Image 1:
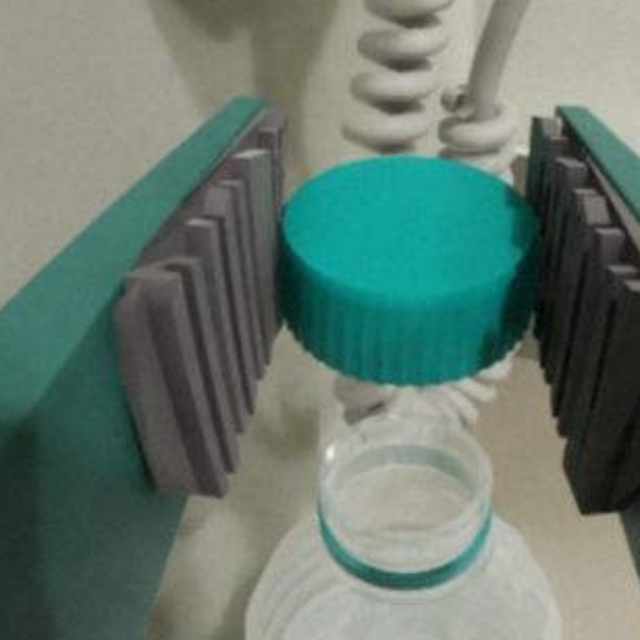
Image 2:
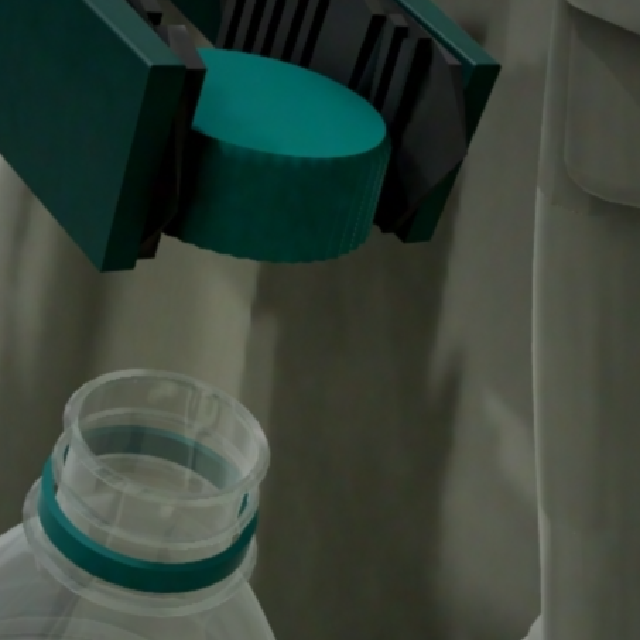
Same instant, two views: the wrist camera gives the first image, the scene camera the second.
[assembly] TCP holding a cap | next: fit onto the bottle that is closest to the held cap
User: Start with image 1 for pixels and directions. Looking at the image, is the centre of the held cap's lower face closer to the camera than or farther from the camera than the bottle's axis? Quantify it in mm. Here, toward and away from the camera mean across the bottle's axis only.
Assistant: 0.6 mm farther
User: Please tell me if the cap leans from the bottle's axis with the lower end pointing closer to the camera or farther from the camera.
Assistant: farther
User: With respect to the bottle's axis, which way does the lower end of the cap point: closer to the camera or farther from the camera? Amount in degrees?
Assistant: 4 degrees farther
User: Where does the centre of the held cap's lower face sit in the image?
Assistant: (407, 293)
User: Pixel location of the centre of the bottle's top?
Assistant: (405, 469)
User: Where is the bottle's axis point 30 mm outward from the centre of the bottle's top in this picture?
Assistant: (407, 331)
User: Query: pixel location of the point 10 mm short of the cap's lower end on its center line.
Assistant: (409, 228)
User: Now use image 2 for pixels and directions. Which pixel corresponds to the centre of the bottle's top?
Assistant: (169, 429)
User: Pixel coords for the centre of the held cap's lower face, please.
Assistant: (238, 195)
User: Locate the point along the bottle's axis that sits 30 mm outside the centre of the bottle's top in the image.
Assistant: (223, 236)
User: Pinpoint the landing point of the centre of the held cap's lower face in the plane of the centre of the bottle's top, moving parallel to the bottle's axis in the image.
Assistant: (172, 432)
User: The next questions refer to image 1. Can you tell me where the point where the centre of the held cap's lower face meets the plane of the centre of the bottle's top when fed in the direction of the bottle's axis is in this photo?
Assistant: (404, 467)
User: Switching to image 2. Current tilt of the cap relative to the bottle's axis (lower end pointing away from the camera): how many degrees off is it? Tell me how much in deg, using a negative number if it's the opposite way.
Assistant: -3
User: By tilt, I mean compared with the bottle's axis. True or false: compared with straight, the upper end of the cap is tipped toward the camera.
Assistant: False
